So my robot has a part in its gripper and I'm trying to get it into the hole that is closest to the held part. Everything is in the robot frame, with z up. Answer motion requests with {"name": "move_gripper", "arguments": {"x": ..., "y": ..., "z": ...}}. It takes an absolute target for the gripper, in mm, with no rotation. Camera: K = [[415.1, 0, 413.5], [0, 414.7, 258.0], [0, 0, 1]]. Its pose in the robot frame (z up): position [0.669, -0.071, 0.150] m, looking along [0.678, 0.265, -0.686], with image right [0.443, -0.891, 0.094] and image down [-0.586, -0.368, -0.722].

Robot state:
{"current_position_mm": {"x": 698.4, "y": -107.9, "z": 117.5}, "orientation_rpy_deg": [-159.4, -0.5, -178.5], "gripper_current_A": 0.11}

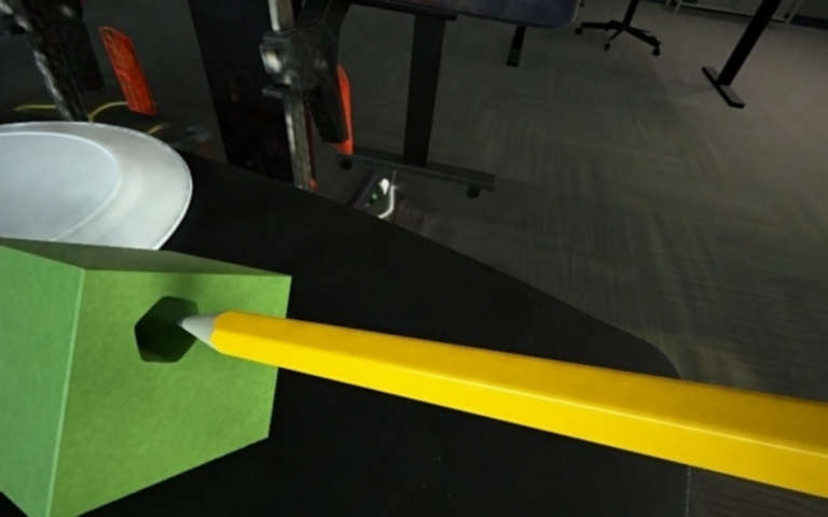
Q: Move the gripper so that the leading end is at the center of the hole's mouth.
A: {"name": "move_gripper", "arguments": {"x": 697.5, "y": -104.8, "z": 113.9}}

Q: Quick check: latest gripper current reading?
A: 0.11 A
